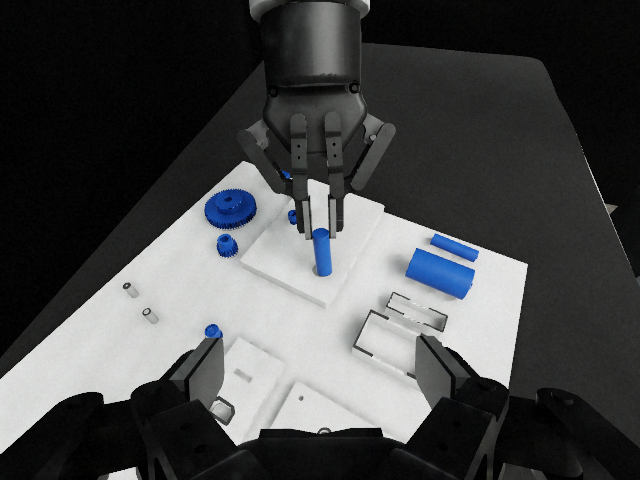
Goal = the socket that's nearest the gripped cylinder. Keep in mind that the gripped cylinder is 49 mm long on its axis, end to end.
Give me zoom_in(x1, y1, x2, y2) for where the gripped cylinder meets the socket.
zoom_in(270, 200, 370, 300)
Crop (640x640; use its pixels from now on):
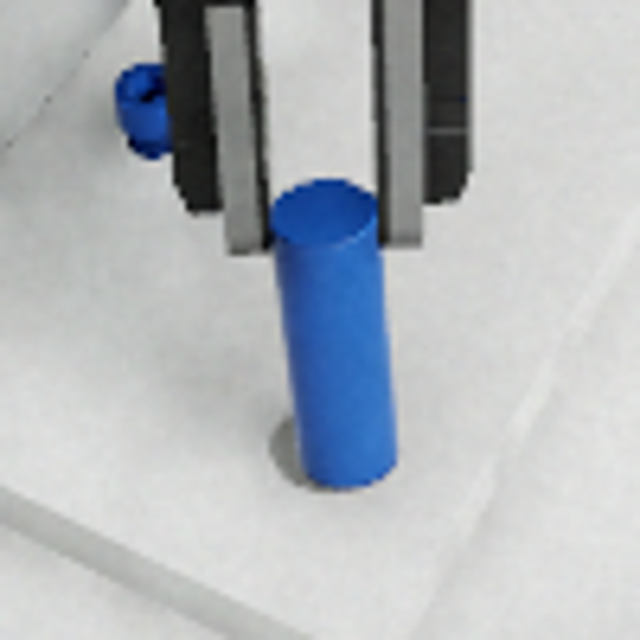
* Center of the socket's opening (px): [323, 447]
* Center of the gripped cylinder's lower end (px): [349, 456]
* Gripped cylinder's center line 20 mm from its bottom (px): [338, 362]
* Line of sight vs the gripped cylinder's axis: 45°
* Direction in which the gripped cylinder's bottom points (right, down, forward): [0.09, 0.77, 0.63]
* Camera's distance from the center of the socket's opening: 32.8 cm
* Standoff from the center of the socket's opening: 4.9 mm
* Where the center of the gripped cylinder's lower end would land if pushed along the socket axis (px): [348, 473]
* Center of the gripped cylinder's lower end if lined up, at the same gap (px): [323, 430]
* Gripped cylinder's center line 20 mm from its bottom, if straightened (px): [350, 381]

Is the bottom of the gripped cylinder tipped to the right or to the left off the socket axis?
Right

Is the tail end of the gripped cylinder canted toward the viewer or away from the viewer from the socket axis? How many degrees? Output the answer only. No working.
12° away

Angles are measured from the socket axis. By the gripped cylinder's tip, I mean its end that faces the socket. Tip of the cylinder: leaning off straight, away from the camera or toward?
Toward

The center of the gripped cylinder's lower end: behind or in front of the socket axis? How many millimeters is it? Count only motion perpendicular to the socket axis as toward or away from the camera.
4.9 mm in front

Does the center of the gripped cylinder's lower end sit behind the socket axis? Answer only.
No
